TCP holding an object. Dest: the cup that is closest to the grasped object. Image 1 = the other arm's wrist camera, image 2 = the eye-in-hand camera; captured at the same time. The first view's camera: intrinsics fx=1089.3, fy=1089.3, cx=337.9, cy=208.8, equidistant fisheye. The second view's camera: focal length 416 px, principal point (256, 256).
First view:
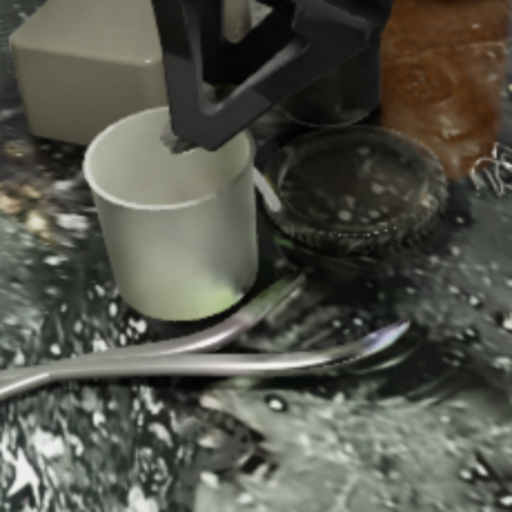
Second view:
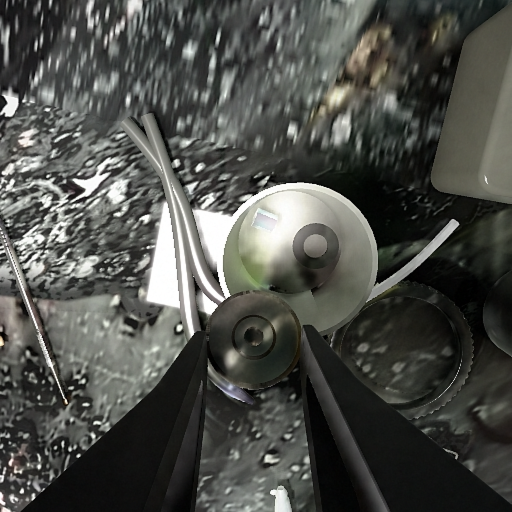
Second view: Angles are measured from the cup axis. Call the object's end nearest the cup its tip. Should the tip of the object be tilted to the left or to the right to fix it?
The tip should be tilted to the right.
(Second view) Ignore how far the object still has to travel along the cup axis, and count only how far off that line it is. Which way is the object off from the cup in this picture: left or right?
left
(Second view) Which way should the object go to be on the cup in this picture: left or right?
right
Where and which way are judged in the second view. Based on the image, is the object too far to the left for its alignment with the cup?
Yes
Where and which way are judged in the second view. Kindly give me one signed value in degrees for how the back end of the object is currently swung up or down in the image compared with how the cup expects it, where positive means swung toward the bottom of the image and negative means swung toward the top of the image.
-30°
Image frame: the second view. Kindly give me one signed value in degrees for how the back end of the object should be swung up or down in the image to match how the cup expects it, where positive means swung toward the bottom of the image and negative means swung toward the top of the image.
+30°
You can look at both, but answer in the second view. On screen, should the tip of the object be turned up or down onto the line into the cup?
up
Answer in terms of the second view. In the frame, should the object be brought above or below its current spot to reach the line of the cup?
Above
